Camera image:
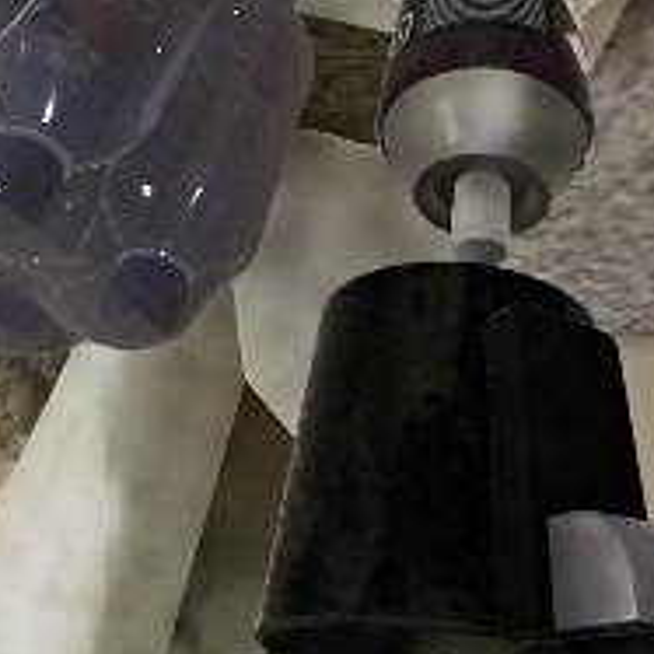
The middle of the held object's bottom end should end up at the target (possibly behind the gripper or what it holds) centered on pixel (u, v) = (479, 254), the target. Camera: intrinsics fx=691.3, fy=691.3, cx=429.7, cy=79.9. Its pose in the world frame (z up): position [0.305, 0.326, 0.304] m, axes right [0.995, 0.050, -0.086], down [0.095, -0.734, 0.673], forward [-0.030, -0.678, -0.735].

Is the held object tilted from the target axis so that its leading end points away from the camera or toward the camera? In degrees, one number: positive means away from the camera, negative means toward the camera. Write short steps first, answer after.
If it were straight, the held object would be seen about 63° from end-on
It's seen about 63° from end-on
Its back end leans 63 - 63 = 0°
=> 0

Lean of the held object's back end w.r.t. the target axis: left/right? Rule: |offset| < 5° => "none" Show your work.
Leading end at (457, 339)
30 mm back along its center line: (446, 521)
If it were straight, that would be at (446, 521)
The difference has a component of 0.0 px left
At about 6.44 px/mm, that's 0.0 / 6.44 = 0.0 mm
Its back end leans asin(0.0 / 30) = 0° that way
=> none

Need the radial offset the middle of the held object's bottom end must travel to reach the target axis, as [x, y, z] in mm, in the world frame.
[3.2, 2.8, 0.0]

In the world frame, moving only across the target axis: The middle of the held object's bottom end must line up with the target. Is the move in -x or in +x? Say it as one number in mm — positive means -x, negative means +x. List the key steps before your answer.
Move right ≈ 3.3 mm, along [1.00, 0.06, 0.00]
Move away from the camera ≈ -2.6 mm, along [0.06, -1.00, 0.00]
x: 3.3 × 1.0 + -2.6 × 0.06 = 3.1 mm
=> -3.1

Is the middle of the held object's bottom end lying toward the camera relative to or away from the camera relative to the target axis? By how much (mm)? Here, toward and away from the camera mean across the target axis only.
away, 2.6 mm

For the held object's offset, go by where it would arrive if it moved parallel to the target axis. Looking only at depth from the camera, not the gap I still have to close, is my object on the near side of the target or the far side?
It's on the far side.

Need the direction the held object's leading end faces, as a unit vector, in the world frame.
[0.00, 0.00, -1.00]
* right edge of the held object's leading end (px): (598, 349)
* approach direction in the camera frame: [0.09, -0.67, 0.73]
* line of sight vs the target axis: 56°
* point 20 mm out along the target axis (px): (475, 348)
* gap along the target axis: 17.1 mm
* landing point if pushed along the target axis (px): (462, 260)
